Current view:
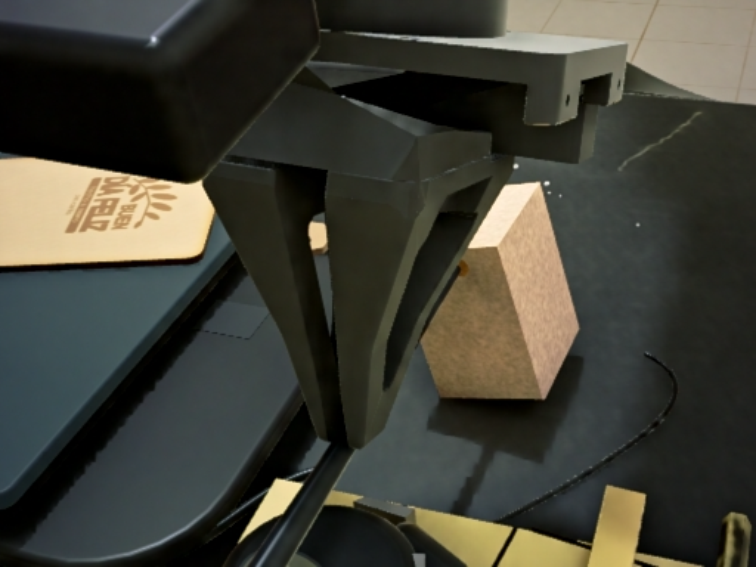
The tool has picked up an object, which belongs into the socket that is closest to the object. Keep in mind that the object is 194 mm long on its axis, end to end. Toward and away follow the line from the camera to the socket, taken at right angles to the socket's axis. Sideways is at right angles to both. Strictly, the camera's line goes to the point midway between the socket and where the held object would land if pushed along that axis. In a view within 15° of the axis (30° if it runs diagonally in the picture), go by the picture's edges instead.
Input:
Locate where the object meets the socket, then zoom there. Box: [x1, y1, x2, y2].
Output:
[380, 210, 530, 360]
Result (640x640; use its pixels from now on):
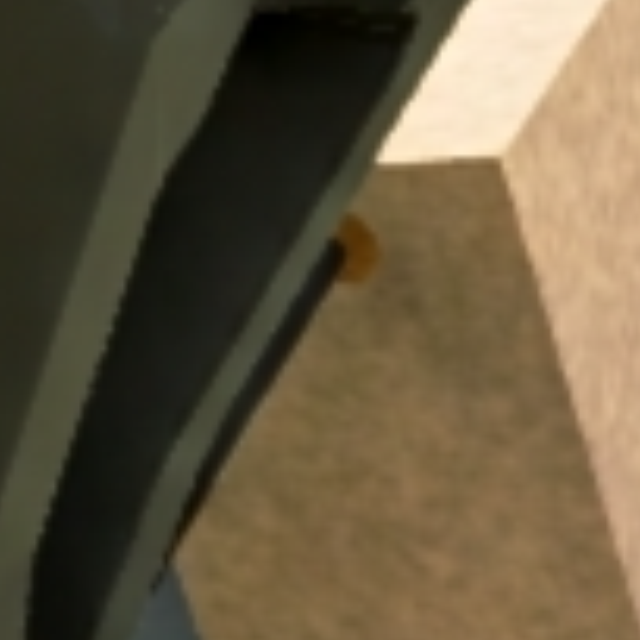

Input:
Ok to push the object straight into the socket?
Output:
Yes. It's lined up and straight, so guide it straight in.

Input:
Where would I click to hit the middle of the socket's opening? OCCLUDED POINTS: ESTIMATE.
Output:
x=339, y=246

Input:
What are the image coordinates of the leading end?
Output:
x=325, y=253

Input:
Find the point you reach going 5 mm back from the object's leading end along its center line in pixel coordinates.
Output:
x=299, y=292

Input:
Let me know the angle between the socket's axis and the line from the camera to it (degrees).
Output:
39 degrees

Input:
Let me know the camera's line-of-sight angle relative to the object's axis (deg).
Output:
41 degrees

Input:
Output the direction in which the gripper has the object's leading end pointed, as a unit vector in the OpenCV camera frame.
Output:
[0.42, -0.56, 0.71]

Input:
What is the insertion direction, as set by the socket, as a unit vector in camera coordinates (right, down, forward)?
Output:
[0.42, -0.53, 0.74]

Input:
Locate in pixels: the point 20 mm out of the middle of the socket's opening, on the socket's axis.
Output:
x=233, y=399

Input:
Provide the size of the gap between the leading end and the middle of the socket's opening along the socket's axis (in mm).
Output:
1.2 mm

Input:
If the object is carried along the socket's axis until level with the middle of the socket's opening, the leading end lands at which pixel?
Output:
x=331, y=244

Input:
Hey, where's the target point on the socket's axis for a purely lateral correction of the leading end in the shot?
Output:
x=333, y=255
